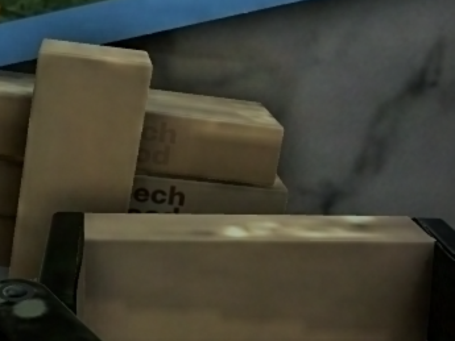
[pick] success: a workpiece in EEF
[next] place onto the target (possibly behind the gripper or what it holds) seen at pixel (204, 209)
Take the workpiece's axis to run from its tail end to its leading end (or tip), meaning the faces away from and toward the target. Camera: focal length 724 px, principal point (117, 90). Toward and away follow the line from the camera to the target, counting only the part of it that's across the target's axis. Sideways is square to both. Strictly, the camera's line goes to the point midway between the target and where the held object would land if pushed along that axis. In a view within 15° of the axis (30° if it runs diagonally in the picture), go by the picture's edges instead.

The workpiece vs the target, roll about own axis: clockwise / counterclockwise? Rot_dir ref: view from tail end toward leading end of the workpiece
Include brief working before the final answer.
Across its leading end, its midline runs from (68, 265) to (403, 268)
Matched to the target, that would run from (69, 248) to (401, 285)
So it's rolled about 6° counterclockwise
=> counterclockwise

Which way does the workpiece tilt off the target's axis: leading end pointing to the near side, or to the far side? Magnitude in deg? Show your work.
If it were straight, the workpiece would be seen about 30° from end-on
It's seen about 25° from end-on
Its tail end leans 30 - 25 = 5° to the near side, so its leading end points to the far side
=> 5° to the far side

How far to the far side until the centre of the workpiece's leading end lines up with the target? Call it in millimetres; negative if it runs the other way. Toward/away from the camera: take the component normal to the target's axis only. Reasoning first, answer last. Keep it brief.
Leading end at (236, 267), target at (204, 209)
Gap along the axis ≈ 21.9 mm
Pushed straight on, it lands at (219, 225)
Its miss has a component of 20.7 px to the far side
Scale that way ≈ 3.64 px/mm
Offset = 20.7 / 3.64 = 5.7 mm
=> -5.7
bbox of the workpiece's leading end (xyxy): [68, 211, 408, 320]
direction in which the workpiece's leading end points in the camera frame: [-0.01, -0.17, 0.99]
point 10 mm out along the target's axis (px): (210, 226)
